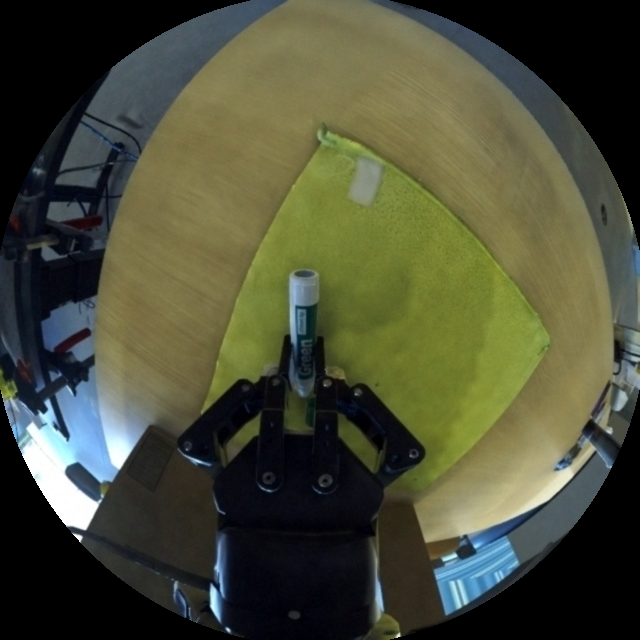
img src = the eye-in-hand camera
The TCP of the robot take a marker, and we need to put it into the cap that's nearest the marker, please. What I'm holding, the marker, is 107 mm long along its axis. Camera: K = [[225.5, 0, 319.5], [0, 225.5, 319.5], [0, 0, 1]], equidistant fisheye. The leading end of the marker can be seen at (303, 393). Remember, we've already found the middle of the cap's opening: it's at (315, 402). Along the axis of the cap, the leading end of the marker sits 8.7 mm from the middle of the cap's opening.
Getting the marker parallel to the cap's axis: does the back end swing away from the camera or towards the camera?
Away

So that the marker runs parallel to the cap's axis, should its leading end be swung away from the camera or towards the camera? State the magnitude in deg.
Towards, 13 degrees

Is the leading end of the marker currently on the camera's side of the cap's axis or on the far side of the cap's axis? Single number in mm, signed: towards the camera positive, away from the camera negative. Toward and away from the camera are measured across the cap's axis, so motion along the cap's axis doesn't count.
-1.6
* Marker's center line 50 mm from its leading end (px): (303, 349)
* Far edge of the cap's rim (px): (315, 397)
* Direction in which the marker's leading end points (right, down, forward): [-0.04, 0.85, 0.53]
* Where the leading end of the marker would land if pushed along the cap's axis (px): (303, 401)
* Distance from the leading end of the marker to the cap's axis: 10.4 mm
